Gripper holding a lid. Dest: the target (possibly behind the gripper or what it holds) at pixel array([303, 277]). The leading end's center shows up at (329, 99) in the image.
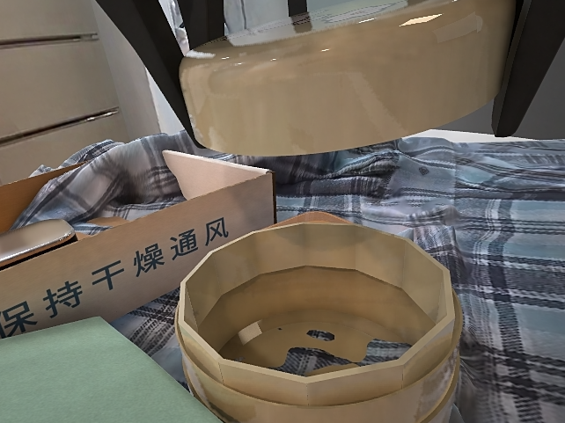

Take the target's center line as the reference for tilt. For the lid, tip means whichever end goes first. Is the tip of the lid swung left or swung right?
It's swung right.
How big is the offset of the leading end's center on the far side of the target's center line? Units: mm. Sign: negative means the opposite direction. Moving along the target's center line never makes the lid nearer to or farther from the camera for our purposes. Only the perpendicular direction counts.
26
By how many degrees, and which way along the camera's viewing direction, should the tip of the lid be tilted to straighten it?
7° toward the camera
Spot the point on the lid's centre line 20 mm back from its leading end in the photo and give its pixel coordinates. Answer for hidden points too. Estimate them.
(323, 12)
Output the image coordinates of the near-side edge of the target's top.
(301, 381)
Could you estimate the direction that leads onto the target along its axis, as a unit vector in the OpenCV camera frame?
[0.16, 0.87, 0.46]
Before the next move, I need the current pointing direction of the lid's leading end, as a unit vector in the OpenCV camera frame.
[0.22, 0.81, 0.55]
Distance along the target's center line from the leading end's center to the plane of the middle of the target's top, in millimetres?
40 mm
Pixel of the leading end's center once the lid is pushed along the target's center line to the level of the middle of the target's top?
(333, 231)
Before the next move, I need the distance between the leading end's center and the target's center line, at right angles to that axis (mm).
27 mm
